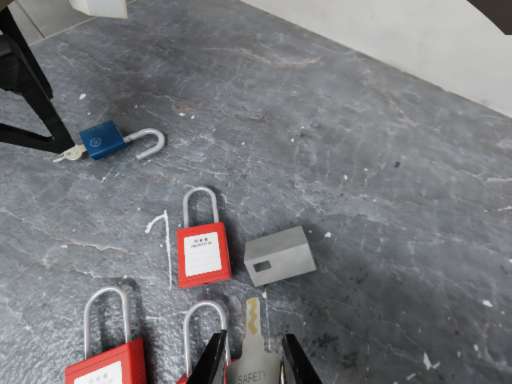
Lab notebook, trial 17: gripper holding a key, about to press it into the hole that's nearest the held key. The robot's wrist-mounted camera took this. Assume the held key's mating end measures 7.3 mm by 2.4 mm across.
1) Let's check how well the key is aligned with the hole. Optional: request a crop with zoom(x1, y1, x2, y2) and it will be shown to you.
zoom(180, 244, 320, 384)
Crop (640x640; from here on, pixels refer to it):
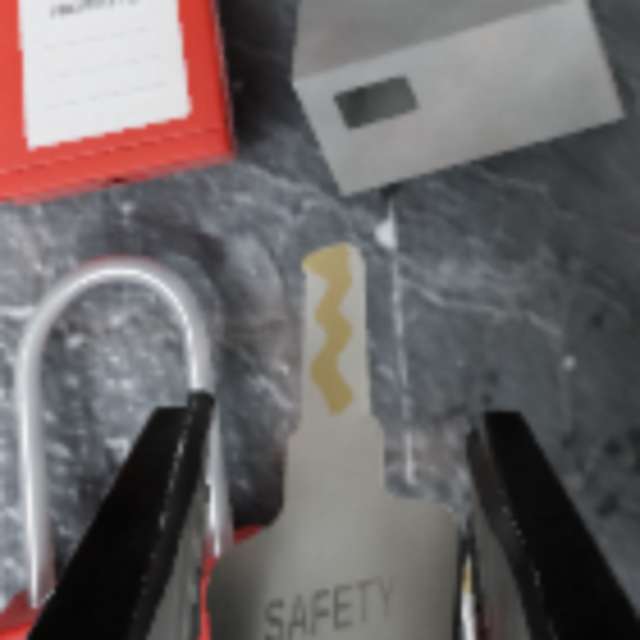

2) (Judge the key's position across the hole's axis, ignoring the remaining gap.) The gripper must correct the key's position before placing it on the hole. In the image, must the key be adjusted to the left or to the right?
To the right

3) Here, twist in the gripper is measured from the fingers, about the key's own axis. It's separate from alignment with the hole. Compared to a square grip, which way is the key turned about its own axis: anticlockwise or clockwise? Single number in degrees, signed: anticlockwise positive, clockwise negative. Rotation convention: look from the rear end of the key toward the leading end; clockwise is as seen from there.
18

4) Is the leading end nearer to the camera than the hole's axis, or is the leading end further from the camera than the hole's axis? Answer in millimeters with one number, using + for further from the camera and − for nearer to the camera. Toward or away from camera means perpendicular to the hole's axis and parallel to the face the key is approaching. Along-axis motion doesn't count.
-1.8

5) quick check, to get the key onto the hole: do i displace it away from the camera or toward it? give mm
away from the camera, 1.8 mm

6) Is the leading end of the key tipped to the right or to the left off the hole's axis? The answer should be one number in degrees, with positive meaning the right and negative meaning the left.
-2

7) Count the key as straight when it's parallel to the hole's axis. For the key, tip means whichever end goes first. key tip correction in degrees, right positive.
2

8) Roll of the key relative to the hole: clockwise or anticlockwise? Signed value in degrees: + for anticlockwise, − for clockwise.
-2
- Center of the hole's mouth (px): [376, 102]
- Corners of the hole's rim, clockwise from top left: [332, 94], [405, 73], [420, 109], [347, 130]
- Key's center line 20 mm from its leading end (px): [332, 406]
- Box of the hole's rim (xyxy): [332, 73, 420, 130]
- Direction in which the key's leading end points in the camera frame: [-0.01, -0.32, 0.95]
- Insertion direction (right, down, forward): [0.01, -0.31, 0.95]
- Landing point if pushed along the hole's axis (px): [338, 92]
